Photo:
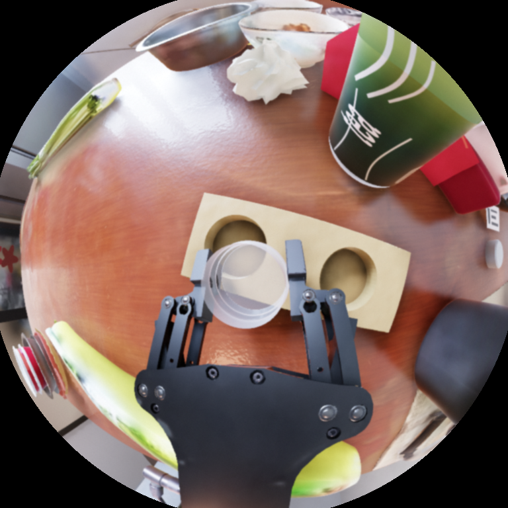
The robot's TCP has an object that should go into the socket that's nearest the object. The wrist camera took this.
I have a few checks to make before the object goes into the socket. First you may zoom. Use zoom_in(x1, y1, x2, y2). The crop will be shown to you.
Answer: zoom_in(140, 170, 360, 390)
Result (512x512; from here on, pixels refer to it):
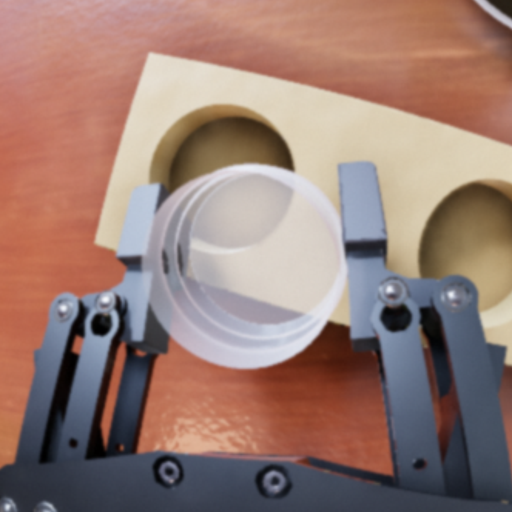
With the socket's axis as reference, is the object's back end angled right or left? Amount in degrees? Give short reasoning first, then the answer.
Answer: Leading end at x=263, y=250
20 mm back along its center line: x=240, y=268
If it were straight, that would be at x=246, y=261
The difference has a component of 6.1 px left
At about 5.67 px/mm, that's 6.1 / 5.67 = 1.1 mm
Its back end leans asin(1.1 / 20) = 3° that way, so its leading end points right
So: left, 3 degrees
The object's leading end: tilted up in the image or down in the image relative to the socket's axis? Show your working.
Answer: Leading end at x=263, y=250
20 mm back along its center line: x=240, y=268
If it were straight, that would be at x=246, y=261
The difference has a component of 7.7 px down in the image
At about 5.69 px/mm, that's 7.7 / 5.69 = 1.4 mm
Its back end leans asin(1.4 / 20) = 4° that way, so its leading end points up in the image
So: up
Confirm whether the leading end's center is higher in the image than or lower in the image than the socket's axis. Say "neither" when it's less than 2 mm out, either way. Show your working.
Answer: Leading end at x=263, y=250, socket at x=218, y=177
Gap along the axis ≈ 11.0 mm
Pushed straight in, it lands at x=269, y=246
Its miss has a component of 68.7 px down in the image
Scale that way ≈ 4.05 px/mm
Offset = 68.7 / 4.05 = 17.0 mm
So: lower
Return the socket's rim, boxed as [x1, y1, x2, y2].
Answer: [149, 103, 294, 253]
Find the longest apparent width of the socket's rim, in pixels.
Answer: 150 px
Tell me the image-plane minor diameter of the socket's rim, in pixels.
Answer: 145 px
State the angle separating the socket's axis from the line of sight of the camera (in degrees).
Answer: 15 degrees
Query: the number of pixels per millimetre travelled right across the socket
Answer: 3.9
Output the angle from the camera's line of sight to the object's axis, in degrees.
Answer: 15 degrees
